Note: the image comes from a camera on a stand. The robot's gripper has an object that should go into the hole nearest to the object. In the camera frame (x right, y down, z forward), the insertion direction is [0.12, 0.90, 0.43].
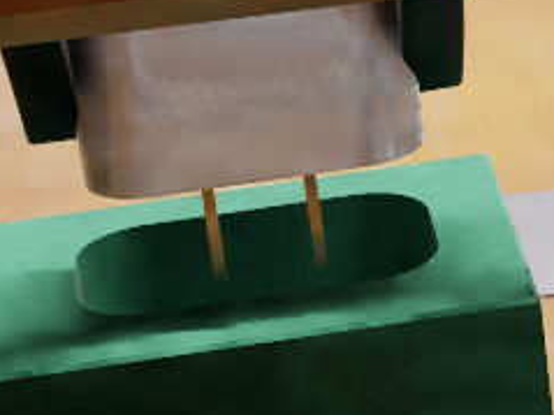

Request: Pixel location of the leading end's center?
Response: [271, 271]

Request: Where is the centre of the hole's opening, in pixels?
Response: [254, 251]

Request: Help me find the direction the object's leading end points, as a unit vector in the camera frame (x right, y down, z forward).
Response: [0.12, 0.90, 0.41]

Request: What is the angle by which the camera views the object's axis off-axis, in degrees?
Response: 69.8°

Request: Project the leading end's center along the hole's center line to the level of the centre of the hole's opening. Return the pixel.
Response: [272, 278]

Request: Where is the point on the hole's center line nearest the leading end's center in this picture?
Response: [253, 244]

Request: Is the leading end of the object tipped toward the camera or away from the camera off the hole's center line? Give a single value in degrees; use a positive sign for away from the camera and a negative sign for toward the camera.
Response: -1.1

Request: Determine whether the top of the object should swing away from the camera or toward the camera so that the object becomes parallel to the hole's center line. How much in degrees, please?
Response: Toward, 1.1°

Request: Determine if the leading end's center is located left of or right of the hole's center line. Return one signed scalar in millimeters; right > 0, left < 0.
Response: 1.7

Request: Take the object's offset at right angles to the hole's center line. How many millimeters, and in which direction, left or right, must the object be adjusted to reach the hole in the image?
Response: 1.7 mm, left

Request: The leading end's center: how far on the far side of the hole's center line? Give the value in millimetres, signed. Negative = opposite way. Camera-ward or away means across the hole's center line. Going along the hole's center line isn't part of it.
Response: -10.0

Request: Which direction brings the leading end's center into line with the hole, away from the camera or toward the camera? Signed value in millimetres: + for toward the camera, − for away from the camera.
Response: -10.0

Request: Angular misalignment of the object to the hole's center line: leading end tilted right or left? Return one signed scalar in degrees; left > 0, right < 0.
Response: 0.0
